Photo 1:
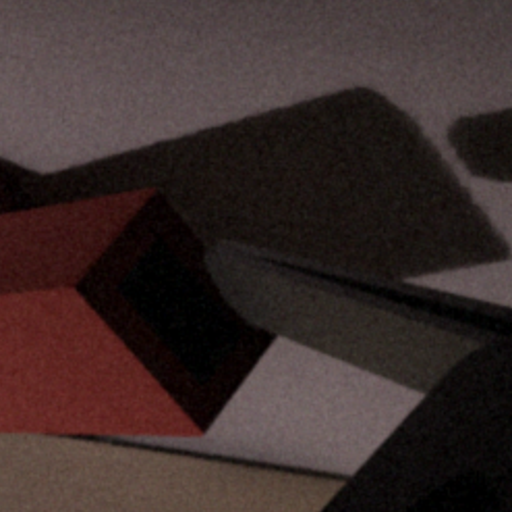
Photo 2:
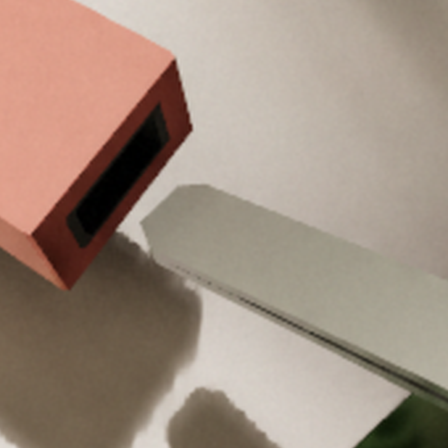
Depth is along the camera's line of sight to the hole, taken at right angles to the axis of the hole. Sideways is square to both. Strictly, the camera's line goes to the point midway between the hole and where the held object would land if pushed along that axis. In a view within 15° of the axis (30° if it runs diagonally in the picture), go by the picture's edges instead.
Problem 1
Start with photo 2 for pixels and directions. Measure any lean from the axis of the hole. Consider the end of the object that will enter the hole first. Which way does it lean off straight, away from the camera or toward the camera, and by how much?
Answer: Away from the camera, 16°
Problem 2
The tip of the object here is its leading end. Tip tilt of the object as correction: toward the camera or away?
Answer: As correction, the tip should be tilted 16° toward the camera.
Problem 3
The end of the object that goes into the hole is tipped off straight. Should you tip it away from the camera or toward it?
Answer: toward
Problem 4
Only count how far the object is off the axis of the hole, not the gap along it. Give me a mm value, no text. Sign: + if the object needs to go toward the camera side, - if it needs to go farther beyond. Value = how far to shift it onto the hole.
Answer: 4
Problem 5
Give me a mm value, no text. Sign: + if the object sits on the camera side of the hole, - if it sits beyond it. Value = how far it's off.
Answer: -4
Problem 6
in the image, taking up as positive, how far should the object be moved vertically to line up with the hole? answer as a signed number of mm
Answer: +1 mm
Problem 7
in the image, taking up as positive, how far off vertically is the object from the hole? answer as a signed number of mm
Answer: -1 mm
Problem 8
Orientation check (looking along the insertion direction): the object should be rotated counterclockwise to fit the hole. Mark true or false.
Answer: True
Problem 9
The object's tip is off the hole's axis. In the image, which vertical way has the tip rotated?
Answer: Down
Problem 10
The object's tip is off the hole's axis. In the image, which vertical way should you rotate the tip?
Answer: Up
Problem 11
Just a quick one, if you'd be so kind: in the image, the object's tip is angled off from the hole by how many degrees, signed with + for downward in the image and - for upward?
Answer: +5°
